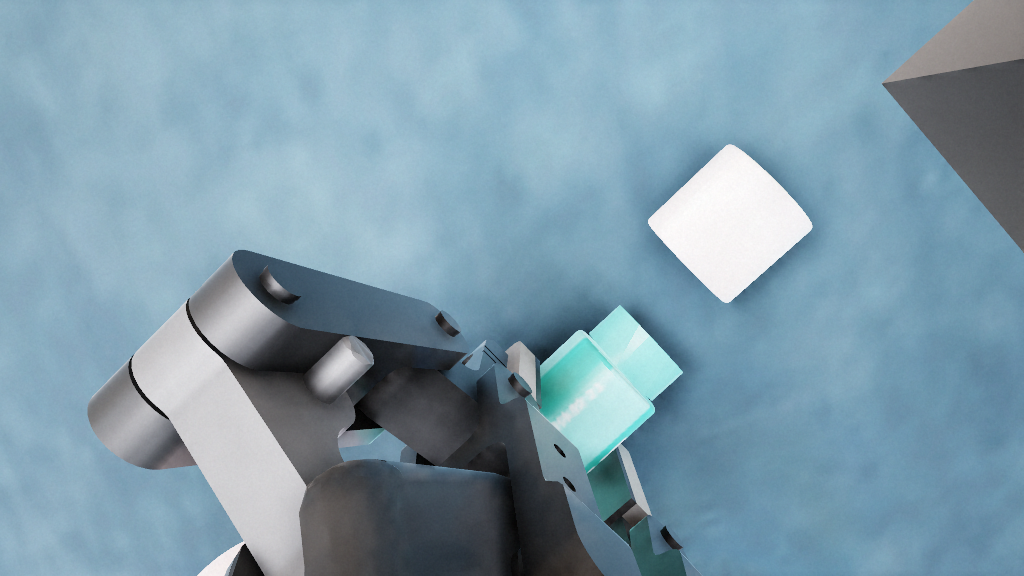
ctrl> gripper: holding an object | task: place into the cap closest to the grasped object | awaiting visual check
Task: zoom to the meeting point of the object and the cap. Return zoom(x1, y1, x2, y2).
zoom(490, 180, 840, 530)
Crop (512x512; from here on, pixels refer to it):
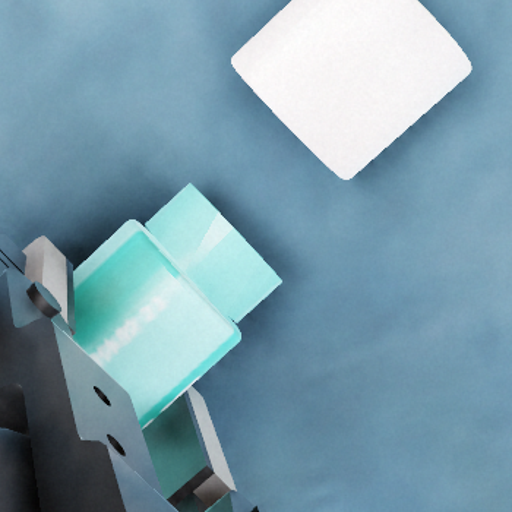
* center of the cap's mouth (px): (286, 120)
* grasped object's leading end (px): (235, 231)
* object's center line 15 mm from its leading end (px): (165, 295)
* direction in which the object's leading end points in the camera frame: [0.72, -0.69, -0.08]
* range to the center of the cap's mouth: 17.2 cm

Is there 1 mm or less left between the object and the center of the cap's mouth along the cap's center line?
no
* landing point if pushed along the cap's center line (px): (320, 155)

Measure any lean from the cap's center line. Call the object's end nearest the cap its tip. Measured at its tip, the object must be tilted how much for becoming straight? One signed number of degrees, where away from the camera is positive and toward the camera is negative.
-9°

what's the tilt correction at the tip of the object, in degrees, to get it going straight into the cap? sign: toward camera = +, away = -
+9°

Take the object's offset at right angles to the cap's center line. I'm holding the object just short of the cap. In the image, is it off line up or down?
down

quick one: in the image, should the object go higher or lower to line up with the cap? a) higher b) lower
a

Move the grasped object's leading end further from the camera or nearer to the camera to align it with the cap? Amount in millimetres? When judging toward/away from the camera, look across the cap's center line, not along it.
Can't tell exactly from this view: somewhere between 8.0 mm nearer and 11.0 mm further. I'd look again from closer, or from another side.
